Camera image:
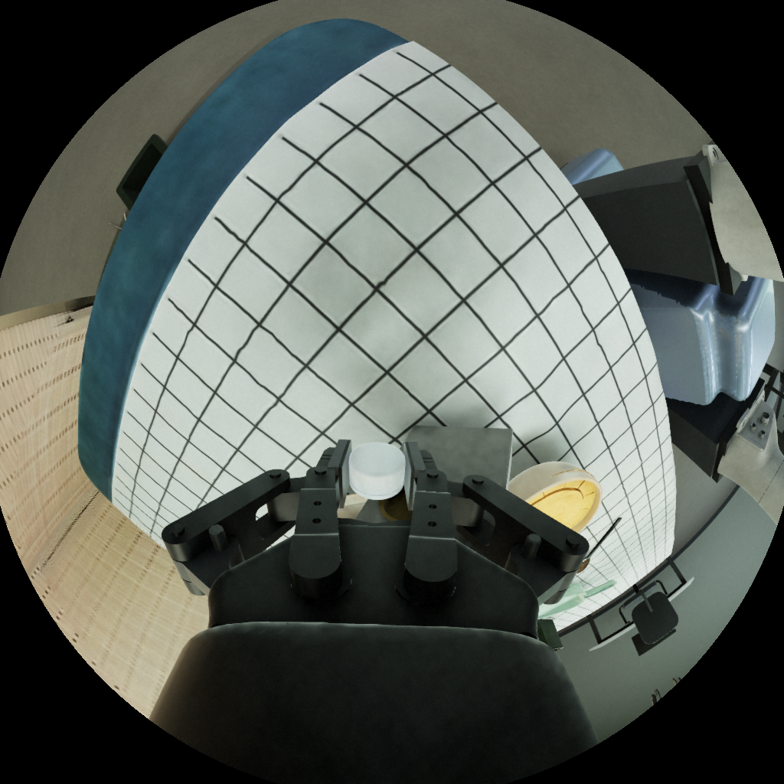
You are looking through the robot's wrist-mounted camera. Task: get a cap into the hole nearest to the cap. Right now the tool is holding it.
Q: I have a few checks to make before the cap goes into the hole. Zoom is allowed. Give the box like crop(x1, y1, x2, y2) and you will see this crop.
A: crop(270, 420, 480, 630)
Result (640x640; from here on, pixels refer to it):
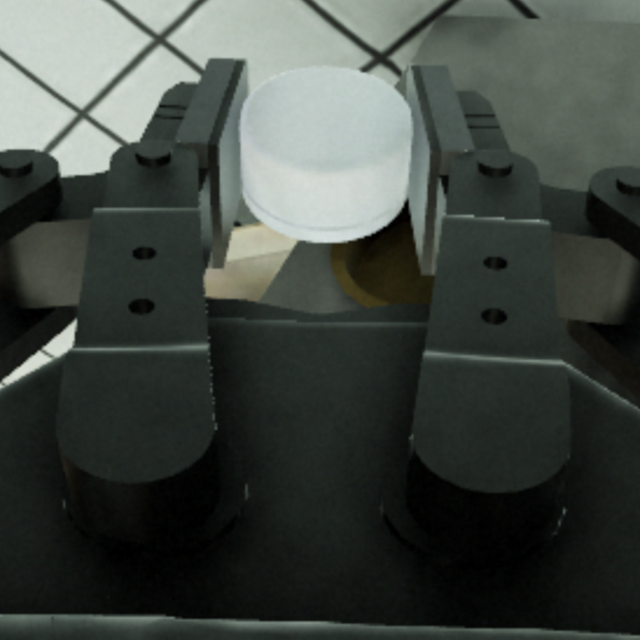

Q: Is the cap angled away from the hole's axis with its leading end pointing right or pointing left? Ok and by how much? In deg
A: left, 15 degrees

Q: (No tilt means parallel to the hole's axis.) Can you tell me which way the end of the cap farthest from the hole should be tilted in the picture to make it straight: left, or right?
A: Left

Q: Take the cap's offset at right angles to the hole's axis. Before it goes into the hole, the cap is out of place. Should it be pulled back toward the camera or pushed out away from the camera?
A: Pulled back

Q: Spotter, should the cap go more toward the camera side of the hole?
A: Yes

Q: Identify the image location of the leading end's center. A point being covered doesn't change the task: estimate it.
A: [324, 183]

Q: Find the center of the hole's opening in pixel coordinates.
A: [428, 238]

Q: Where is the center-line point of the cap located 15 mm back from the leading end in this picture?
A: [326, 120]

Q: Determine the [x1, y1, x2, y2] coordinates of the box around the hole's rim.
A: [343, 179, 515, 305]

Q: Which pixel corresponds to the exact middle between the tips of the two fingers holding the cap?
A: [326, 124]

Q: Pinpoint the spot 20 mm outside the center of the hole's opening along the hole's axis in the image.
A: [408, 163]

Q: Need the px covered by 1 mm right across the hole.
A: 5.3

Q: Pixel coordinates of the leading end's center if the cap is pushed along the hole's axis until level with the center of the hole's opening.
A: [343, 237]
